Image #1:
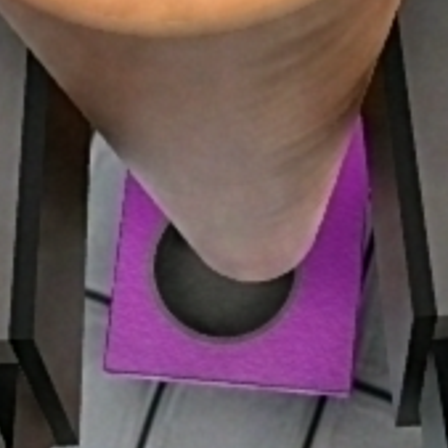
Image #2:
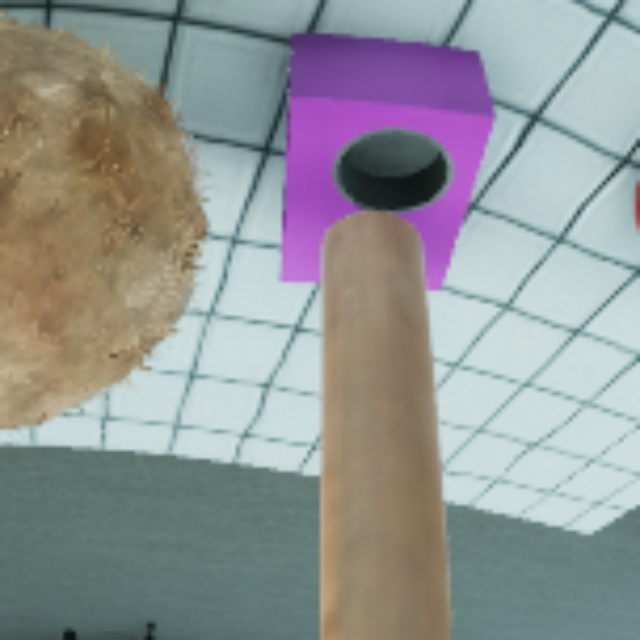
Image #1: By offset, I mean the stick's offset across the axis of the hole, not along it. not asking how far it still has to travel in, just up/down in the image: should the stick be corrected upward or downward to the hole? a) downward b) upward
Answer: a

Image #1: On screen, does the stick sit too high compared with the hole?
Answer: Yes

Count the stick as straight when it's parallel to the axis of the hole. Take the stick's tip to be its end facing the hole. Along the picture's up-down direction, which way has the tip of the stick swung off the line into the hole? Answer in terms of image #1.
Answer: Upward

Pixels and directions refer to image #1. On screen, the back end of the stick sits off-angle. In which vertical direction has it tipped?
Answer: Down

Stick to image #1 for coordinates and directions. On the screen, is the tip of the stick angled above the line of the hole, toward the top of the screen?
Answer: Yes

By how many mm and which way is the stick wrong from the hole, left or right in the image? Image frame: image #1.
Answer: 6.5 mm right

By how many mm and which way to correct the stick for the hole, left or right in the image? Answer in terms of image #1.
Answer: 6.5 mm left
